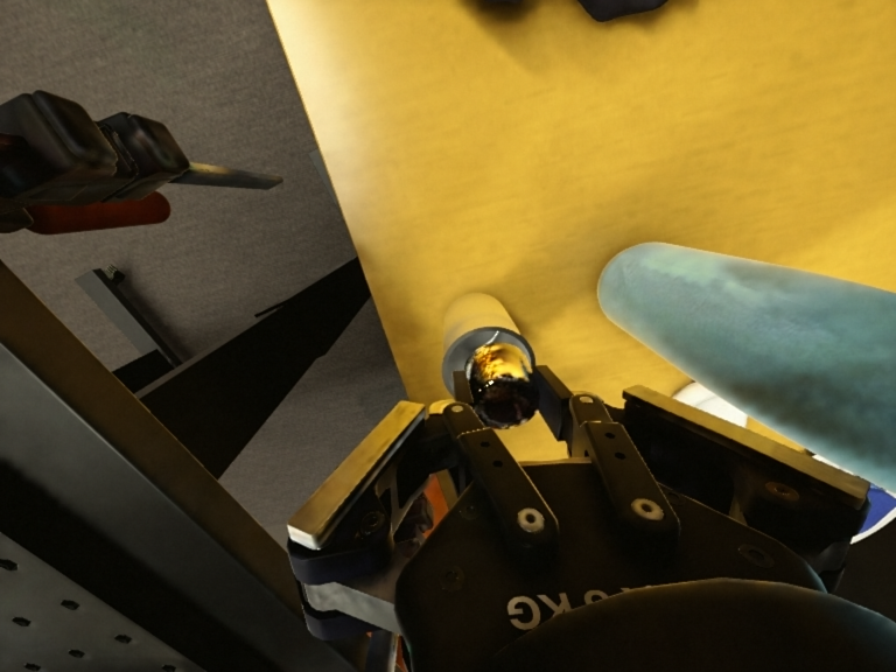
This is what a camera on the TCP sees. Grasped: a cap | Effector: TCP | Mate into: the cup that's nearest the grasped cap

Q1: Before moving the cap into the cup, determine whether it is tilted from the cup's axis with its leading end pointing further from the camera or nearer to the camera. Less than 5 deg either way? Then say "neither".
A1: Nearer

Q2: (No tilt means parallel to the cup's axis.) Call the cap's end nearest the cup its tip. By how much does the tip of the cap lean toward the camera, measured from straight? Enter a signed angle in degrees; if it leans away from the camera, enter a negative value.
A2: 8°

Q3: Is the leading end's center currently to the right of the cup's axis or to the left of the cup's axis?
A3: Right

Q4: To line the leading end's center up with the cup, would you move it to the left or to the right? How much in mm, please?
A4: Left, 4.4 mm

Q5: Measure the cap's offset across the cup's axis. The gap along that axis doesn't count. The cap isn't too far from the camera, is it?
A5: No, it isn't.

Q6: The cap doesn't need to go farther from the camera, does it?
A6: Yes, it does.

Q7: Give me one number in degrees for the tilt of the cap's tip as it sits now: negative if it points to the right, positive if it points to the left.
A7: -3°

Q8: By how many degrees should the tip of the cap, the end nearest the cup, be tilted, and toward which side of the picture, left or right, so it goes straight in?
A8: 3° to the left

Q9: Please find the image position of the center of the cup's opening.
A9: (488, 369)

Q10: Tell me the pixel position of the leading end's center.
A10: (496, 368)

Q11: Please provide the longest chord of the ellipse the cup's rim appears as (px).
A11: 84 px

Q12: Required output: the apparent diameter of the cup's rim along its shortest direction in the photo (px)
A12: 73 px

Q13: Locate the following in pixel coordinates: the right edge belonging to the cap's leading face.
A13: (527, 360)

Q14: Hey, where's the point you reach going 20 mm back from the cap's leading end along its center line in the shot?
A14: (501, 391)

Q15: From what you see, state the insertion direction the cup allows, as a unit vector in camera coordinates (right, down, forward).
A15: [-0.02, -0.39, 0.92]

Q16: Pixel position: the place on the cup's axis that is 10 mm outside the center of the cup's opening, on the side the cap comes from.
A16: (490, 377)

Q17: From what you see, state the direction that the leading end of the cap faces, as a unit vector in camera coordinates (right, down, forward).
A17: [-0.01, -0.53, 0.85]

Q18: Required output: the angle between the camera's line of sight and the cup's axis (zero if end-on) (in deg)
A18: 30 deg

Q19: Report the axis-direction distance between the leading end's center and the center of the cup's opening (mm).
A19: 7.7 mm

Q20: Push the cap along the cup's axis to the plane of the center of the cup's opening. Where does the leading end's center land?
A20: (494, 362)

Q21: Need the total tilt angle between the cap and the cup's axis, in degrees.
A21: 9 deg
